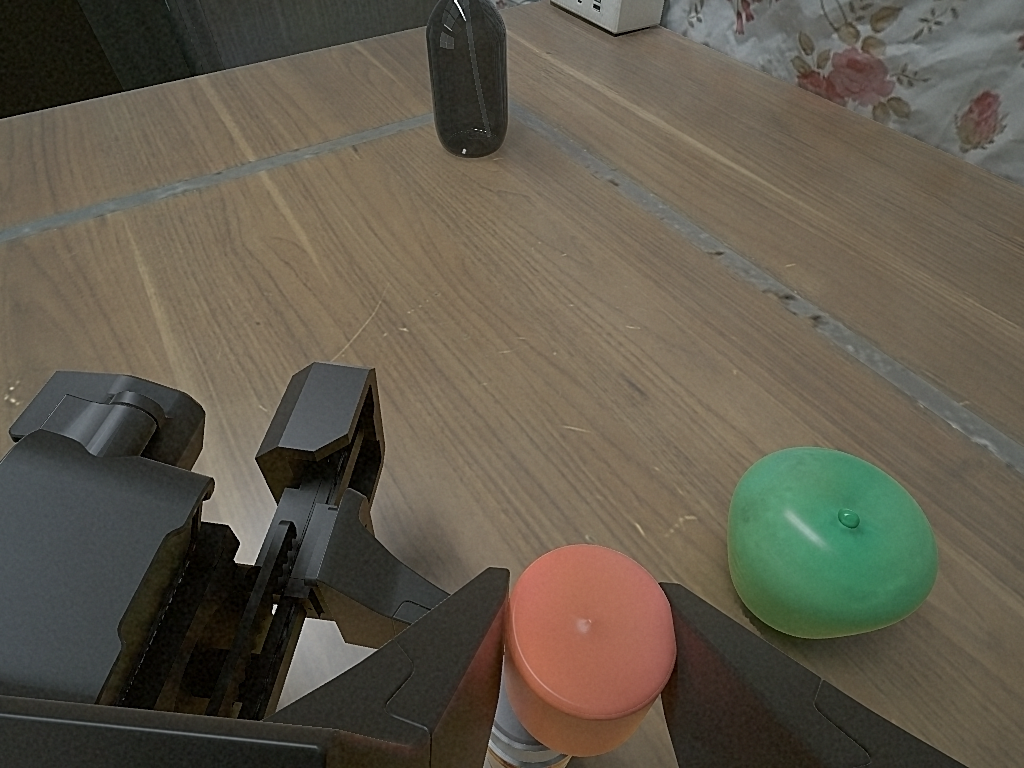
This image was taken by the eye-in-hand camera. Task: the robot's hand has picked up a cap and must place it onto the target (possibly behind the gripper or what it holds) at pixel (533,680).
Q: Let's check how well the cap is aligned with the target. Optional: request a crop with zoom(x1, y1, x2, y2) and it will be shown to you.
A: zoom(400, 458, 710, 768)
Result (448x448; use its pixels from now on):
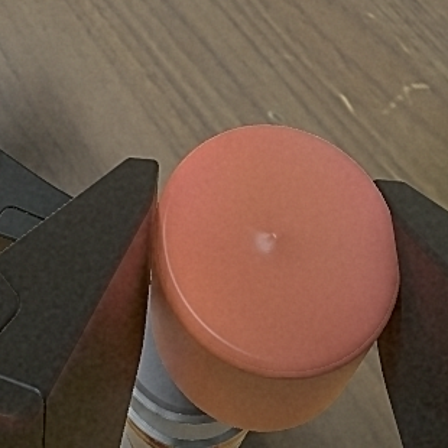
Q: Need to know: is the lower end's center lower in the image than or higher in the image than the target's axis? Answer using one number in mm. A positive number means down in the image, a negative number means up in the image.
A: 0.7
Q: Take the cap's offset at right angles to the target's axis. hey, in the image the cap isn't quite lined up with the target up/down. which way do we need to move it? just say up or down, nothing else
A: up
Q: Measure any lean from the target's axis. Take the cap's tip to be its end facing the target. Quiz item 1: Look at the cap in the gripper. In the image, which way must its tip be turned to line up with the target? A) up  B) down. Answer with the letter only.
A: A
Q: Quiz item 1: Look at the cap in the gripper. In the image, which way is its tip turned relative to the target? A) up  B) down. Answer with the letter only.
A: B
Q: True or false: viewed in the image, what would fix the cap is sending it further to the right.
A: False
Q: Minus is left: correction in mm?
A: -7.7 mm
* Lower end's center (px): (255, 307)
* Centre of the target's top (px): (193, 320)
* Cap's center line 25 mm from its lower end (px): (277, 234)
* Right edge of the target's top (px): (281, 320)
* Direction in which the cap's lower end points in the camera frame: [-0.01, 0.69, 0.72]
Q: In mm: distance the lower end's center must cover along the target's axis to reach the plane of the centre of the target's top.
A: Unclear when looking along the axis: roughly 4 to 18 mm. A look from the side would settle it.
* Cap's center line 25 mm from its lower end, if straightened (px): (275, 251)
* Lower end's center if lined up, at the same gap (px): (195, 301)
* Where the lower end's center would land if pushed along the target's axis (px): (248, 326)
